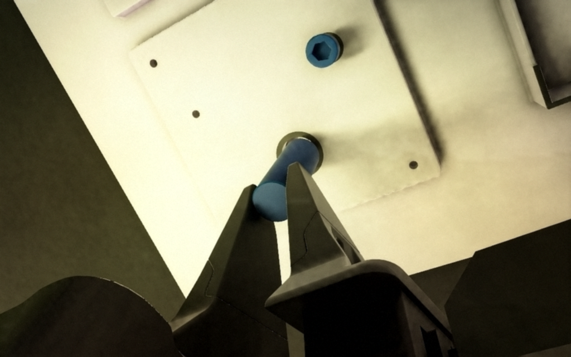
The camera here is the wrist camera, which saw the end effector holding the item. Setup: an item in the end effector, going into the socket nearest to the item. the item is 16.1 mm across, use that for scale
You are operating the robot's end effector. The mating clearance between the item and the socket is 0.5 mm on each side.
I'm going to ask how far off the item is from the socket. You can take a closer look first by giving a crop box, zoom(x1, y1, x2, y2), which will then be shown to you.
zoom(250, 90, 360, 200)
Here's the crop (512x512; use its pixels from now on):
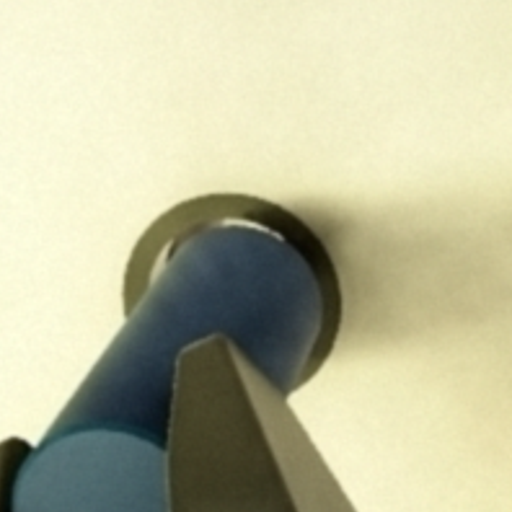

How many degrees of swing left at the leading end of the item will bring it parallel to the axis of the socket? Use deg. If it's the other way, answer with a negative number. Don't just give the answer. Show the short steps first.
Leading end at (240, 303)
30 mm back along its center line: (169, 423)
If it were straight, that would be at (174, 401)
The difference has a component of 5.1 px left
At about 11.66 px/mm, that's 5.1 / 11.66 = 0.4 mm
Its tail end leans asin(0.4 / 30) = 1° that way, so its leading end points right
Answer: 1

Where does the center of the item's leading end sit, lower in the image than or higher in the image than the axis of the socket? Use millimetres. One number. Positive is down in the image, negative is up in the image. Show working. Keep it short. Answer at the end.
Leading end at (240, 303), socket at (230, 302)
Gap along the axis ≈ 6.2 mm
Pushed straight in, it lands at (252, 286)
Its miss has a component of 17.5 px up in the image
Scale that way ≈ 9.64 px/mm
Offset = 17.5 / 9.64 = 1.8 mm
Answer: -1.8

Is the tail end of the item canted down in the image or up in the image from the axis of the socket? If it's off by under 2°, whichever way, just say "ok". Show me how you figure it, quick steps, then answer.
Leading end at (240, 303)
30 mm back along its center line: (169, 423)
If it were straight, that would be at (174, 401)
The difference has a component of 22.3 px down in the image
At about 11.23 px/mm, that's 22.3 / 11.23 = 2.0 mm
Its tail end leans asin(2.0 / 30) = 4° that way, so its leading end points up in the image
Answer: Down

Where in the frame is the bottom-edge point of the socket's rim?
(229, 384)

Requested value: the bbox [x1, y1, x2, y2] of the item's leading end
[160, 223, 322, 380]

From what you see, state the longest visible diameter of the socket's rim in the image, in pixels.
171 px

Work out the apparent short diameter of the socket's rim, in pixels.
161 px

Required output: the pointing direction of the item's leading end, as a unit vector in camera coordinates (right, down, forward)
[0.23, -0.38, 0.89]
